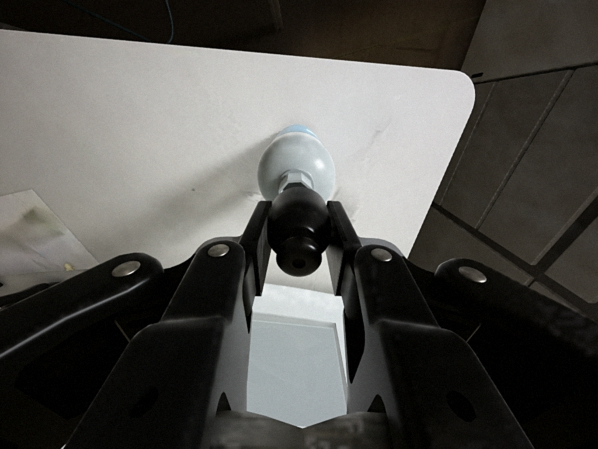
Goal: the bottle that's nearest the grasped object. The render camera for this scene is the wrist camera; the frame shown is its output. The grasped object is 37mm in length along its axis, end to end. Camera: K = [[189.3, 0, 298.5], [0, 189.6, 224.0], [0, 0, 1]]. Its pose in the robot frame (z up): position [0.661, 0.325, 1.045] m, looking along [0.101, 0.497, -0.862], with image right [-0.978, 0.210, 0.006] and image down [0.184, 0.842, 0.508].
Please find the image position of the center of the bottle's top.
[295, 196]

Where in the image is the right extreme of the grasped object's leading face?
[326, 212]

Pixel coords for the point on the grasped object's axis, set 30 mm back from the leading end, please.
[299, 250]

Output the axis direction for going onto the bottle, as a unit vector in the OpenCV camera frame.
[-0.01, -0.51, 0.86]

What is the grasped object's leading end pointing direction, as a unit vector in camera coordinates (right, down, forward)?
[0.00, -0.51, 0.86]

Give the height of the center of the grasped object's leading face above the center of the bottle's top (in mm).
28.8 mm

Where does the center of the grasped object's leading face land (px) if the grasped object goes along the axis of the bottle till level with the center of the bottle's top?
[298, 191]

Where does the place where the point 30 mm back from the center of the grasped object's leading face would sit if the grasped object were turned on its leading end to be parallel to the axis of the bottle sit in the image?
[299, 250]

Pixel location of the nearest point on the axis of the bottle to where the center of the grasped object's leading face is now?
[295, 218]

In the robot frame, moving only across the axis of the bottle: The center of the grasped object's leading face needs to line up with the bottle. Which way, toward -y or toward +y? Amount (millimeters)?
+y, 2.6 mm

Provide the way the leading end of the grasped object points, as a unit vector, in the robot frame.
[-0.01, 0.00, -1.00]

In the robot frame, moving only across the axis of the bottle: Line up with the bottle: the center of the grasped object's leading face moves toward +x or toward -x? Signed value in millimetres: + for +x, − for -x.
2.5

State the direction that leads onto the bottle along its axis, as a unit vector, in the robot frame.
[0.00, 0.00, -1.00]

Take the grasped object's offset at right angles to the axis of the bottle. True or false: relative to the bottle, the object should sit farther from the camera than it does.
True

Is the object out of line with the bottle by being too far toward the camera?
Yes
